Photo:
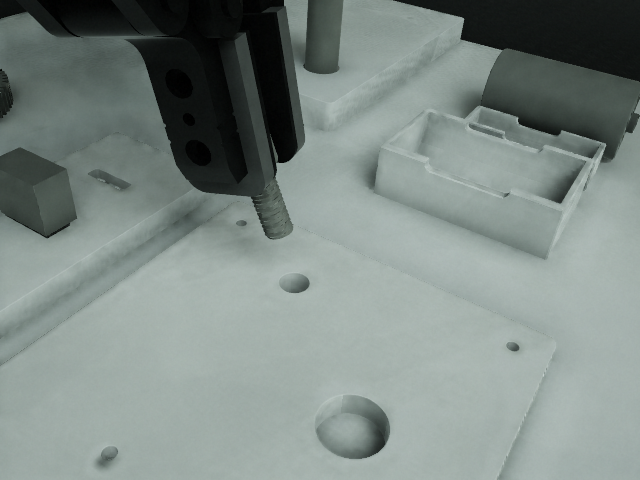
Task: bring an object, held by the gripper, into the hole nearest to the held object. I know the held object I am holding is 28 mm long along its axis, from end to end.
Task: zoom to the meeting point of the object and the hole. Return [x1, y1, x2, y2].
[220, 170, 370, 320]
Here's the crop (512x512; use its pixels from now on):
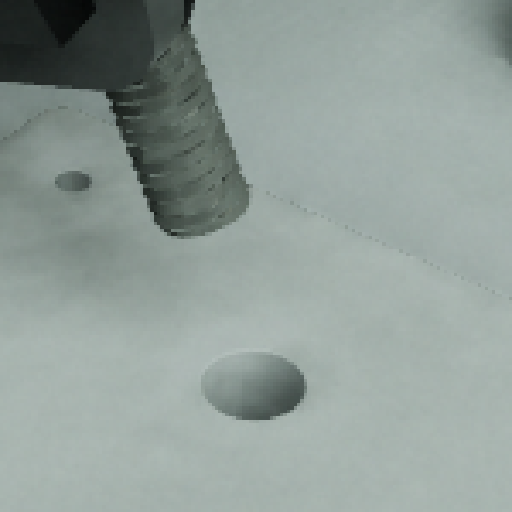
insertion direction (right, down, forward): [-0.06, 0.79, 0.61]
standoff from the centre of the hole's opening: 16.7 mm
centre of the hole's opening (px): x=253, y=383

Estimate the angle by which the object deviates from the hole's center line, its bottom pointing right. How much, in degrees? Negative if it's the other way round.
19

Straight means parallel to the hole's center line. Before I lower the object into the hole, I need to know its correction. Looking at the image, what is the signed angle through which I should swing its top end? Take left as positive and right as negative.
-19°

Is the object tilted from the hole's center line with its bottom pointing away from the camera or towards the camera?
towards

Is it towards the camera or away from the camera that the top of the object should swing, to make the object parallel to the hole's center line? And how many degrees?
towards, 8°

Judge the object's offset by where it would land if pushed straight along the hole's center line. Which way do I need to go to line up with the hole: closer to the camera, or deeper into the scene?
Closer to the camera.
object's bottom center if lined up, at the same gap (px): x=261, y=224
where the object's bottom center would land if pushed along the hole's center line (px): x=198, y=370
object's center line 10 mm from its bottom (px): x=163, y=102
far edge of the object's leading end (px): x=207, y=186
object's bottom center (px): x=203, y=211
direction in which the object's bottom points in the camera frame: [0.28, 0.83, 0.49]
